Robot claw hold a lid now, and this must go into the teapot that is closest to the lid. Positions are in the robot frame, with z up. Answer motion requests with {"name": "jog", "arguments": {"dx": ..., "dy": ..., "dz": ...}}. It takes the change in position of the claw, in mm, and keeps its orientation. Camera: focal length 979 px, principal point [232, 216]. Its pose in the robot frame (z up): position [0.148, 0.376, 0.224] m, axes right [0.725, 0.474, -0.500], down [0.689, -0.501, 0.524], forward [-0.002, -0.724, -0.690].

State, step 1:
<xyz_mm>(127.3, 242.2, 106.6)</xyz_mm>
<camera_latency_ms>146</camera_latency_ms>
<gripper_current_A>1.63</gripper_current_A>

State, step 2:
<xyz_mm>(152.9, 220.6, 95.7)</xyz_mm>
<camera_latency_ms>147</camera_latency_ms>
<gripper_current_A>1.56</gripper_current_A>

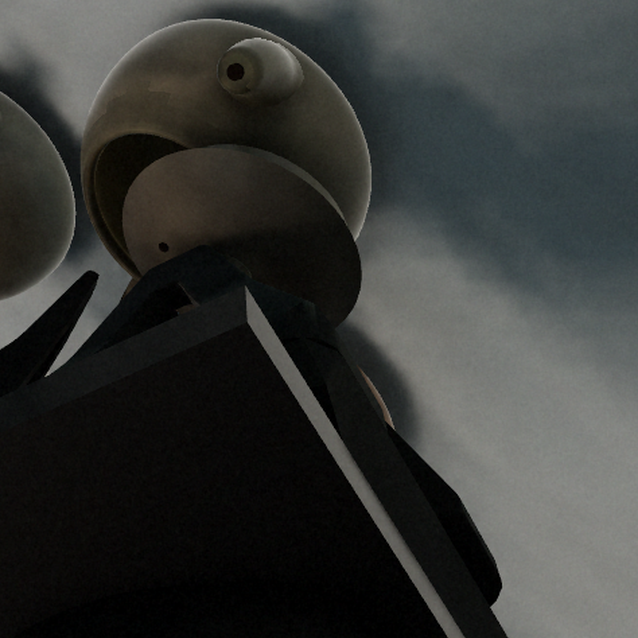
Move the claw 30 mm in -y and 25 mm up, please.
{"name": "jog", "arguments": {"dx": 0.0, "dy": -30.0, "dz": 25.0}}

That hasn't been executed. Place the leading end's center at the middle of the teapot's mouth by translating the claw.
{"name": "jog", "arguments": {"dx": -15.0, "dy": -23.7, "dz": -5.9}}
